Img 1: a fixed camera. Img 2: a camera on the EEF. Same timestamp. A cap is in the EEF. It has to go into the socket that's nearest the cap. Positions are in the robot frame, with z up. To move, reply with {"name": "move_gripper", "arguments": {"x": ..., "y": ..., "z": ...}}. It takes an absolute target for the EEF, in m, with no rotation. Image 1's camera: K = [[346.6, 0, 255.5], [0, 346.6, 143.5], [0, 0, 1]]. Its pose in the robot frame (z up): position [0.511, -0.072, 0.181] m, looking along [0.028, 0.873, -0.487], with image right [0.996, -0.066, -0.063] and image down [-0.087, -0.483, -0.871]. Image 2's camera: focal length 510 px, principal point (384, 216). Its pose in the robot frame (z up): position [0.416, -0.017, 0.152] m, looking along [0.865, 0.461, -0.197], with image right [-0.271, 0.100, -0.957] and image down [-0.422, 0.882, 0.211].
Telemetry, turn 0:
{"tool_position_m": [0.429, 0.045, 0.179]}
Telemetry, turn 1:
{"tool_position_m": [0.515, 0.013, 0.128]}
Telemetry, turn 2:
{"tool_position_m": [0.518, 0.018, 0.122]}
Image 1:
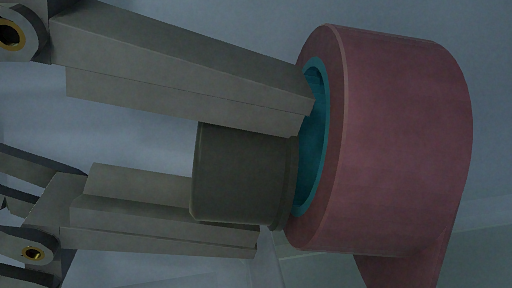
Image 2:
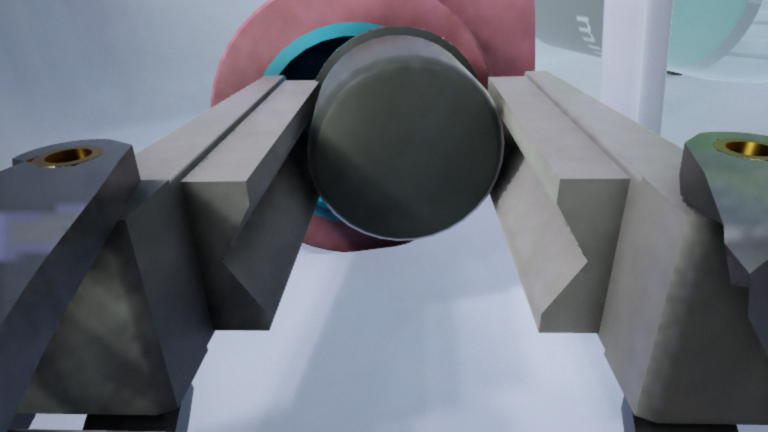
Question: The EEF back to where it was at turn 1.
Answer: {"name": "move_gripper", "arguments": {"x": 0.515, "y": 0.013, "z": 0.128}}
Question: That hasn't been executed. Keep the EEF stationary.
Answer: {"name": "move_gripper", "arguments": {"x": 0.518, "y": 0.018, "z": 0.122}}
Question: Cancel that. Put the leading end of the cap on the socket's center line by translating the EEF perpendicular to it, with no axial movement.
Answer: {"name": "move_gripper", "arguments": {"x": 0.520, "y": 0.022, "z": 0.131}}
